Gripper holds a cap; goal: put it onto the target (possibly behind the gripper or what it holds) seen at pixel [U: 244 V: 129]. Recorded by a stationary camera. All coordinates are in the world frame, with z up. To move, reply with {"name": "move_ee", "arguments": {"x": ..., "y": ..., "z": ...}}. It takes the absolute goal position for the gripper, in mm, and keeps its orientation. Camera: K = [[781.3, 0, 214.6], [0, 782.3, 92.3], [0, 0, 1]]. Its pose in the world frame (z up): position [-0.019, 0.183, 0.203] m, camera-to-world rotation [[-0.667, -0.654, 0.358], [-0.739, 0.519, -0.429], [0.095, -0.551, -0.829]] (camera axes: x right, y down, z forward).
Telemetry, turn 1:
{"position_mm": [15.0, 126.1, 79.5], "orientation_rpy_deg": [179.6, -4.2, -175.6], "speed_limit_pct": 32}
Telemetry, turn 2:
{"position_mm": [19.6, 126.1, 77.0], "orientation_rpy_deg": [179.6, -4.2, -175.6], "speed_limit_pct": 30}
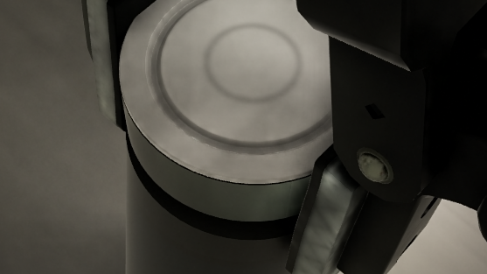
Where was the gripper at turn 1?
[15.0, 126.1, 79.5]

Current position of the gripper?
[19.6, 126.1, 77.0]
